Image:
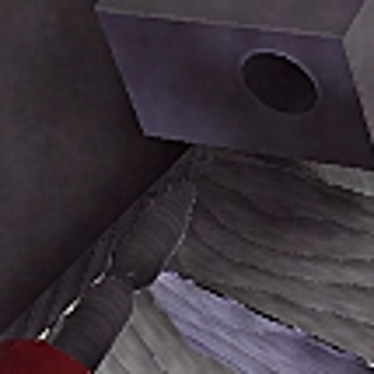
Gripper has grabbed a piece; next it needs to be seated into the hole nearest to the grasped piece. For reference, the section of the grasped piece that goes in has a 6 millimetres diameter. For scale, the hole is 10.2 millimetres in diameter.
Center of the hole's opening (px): x=279, y=83
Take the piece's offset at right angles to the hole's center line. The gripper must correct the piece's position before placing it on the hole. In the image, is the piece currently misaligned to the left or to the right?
To the left
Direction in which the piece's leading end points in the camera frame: [0.47, -0.58, 0.67]
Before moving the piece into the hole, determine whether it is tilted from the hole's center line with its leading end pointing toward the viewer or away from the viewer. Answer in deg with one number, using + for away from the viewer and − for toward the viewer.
2
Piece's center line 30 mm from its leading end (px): x=65, y=368
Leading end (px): x=188, y=186
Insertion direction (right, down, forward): [0.46, -0.61, 0.64]
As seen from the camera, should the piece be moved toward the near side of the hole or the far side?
near
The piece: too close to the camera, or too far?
Too far
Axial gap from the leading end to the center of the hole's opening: 15.0 mm
